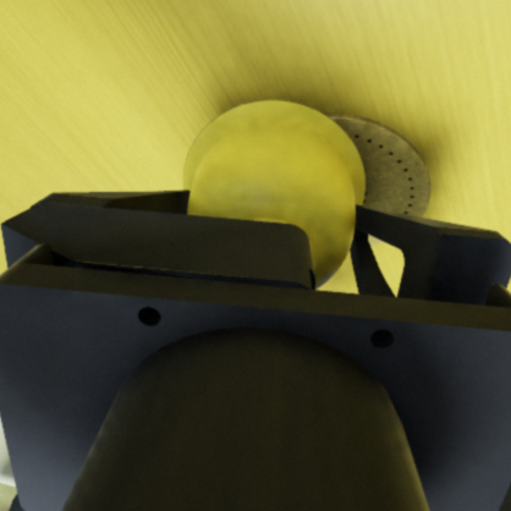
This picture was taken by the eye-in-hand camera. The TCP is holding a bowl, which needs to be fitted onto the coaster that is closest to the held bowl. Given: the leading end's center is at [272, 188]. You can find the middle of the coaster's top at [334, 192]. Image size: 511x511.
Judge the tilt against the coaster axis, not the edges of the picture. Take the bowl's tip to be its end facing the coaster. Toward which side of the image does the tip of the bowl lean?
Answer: Left

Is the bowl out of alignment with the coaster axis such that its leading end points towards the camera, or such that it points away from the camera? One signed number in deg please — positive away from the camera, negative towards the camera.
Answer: 19

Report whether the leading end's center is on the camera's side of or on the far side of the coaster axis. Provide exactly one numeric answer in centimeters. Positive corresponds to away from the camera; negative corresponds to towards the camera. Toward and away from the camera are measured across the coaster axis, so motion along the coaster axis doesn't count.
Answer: -0.92

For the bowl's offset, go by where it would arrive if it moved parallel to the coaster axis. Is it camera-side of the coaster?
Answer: Yes.
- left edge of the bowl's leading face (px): [183, 172]
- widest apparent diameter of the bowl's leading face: 181 px
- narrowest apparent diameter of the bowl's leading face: 161 px
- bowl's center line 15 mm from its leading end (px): [271, 203]
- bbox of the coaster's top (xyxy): [251, 118, 431, 247]
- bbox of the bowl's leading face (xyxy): [183, 99, 364, 261]
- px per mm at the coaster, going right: 1.9
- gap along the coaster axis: 1.80 cm
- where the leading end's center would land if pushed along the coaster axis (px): [280, 165]
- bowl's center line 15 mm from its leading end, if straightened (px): [264, 210]
